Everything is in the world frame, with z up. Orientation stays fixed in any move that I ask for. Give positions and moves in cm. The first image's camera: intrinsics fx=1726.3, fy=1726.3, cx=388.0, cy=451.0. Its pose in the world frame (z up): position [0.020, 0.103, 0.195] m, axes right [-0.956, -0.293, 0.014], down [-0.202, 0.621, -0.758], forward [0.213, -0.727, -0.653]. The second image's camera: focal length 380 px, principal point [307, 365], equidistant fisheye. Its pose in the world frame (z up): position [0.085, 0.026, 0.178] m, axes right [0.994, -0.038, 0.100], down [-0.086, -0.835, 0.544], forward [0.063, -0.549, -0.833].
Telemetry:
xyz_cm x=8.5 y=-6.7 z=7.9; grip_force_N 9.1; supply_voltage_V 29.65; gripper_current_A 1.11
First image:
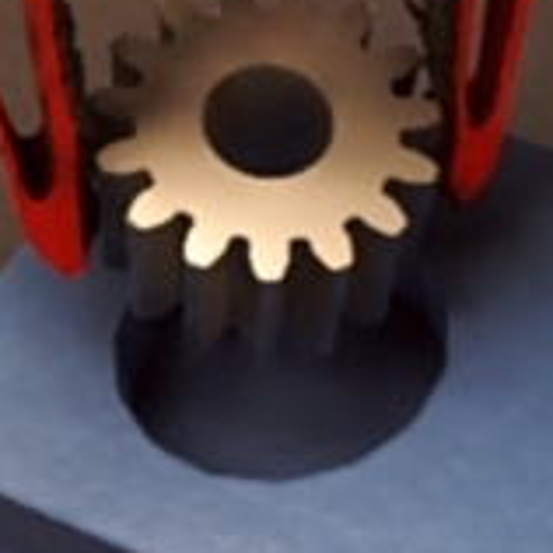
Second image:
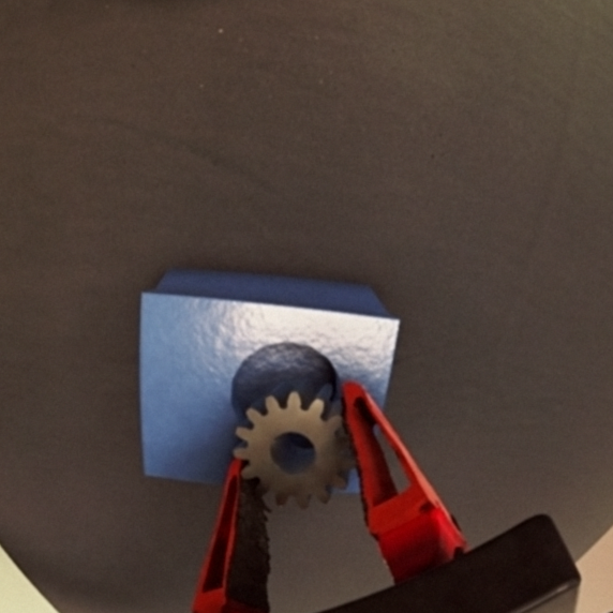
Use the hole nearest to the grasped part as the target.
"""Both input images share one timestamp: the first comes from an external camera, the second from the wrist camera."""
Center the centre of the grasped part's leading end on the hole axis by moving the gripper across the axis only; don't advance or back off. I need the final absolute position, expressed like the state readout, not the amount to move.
x=7.9 y=-5.5 z=7.5

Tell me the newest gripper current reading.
1.11 A

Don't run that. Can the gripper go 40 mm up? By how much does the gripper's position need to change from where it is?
x=0.0 y=0.0 z=4.0
